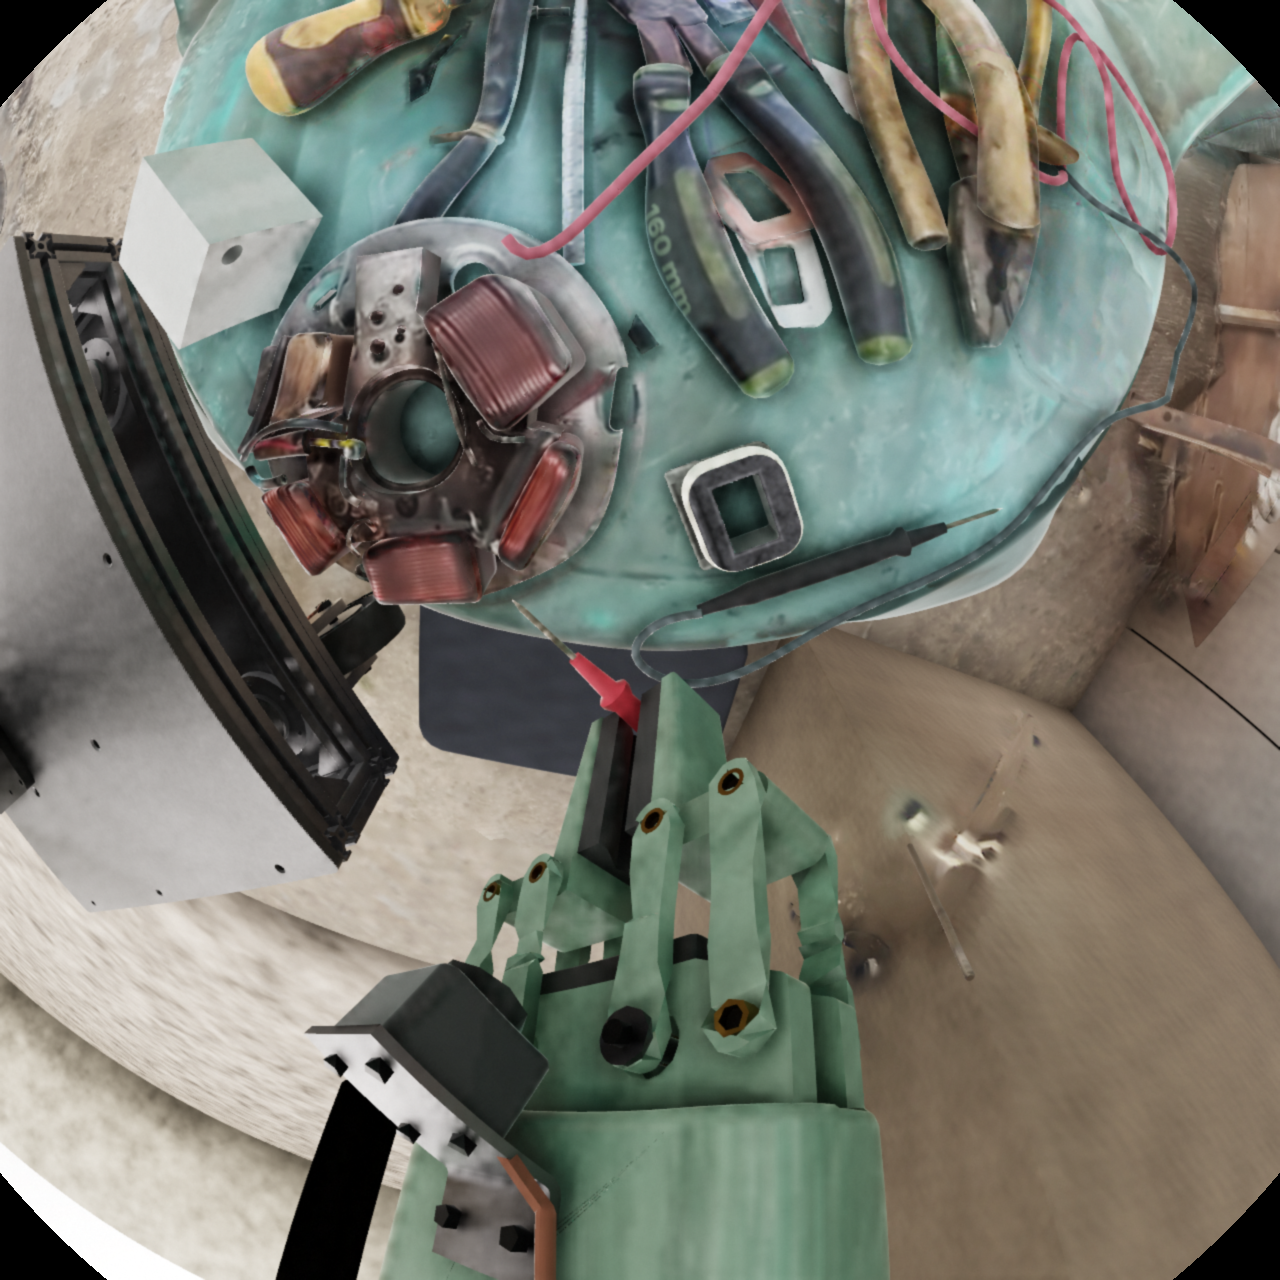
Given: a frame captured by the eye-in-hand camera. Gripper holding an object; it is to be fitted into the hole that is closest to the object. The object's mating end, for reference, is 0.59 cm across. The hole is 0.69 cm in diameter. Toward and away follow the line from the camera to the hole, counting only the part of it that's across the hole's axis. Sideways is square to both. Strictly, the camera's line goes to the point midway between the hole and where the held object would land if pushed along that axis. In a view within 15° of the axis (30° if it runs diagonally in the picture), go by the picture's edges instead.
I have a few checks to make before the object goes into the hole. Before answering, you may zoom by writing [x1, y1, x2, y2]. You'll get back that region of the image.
[0, 30, 700, 730]
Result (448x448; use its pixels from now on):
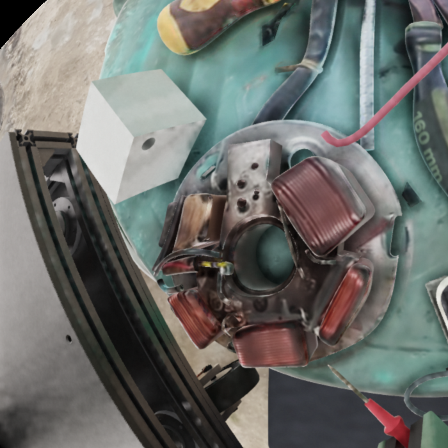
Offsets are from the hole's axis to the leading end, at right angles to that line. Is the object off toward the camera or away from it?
away
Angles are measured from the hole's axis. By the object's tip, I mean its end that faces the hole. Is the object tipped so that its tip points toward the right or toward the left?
Its tip points toward the left.
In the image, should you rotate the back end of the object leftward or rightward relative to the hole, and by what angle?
Leftward, 5°
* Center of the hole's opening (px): (148, 143)
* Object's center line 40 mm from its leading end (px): (393, 424)
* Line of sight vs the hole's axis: 54°
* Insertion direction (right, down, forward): [-0.61, -0.71, -0.34]
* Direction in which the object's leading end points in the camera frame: [-0.67, -0.66, -0.35]
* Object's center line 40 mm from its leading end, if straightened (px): (388, 429)
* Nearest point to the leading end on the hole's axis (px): (333, 361)
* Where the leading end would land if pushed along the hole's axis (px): (148, 154)
